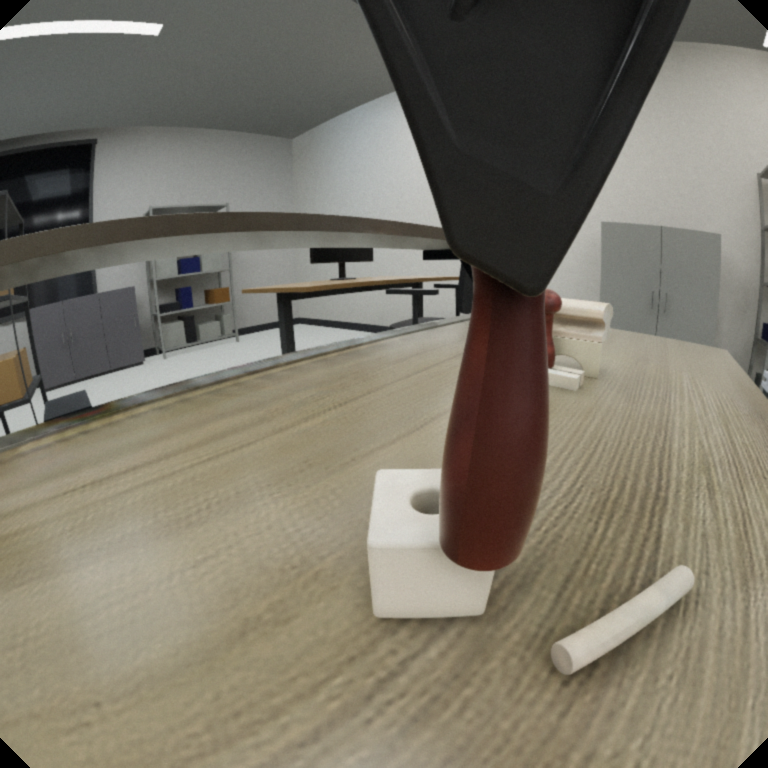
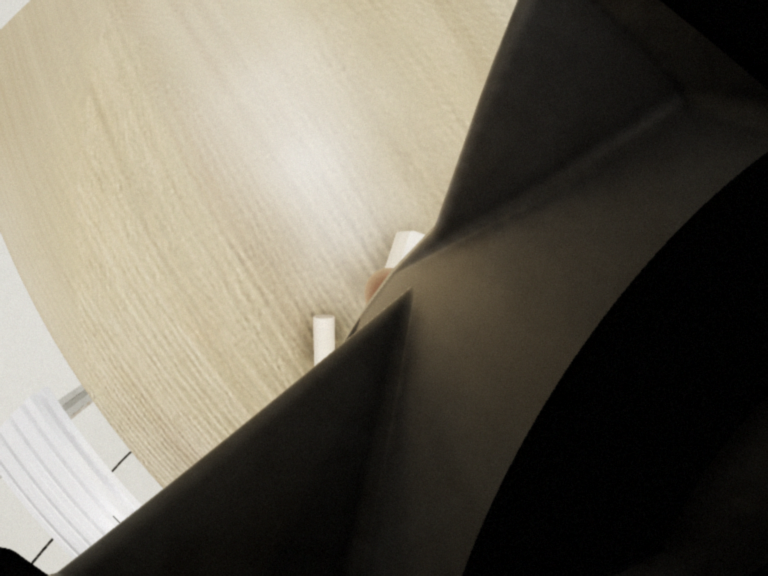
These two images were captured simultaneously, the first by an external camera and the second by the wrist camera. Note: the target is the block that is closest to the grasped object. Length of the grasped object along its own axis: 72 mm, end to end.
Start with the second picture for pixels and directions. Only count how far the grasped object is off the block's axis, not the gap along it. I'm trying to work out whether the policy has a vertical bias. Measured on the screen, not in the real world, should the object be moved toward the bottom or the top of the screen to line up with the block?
Top
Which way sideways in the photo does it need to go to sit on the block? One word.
right
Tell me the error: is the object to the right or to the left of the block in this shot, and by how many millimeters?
To the left, 17.9 millimeters
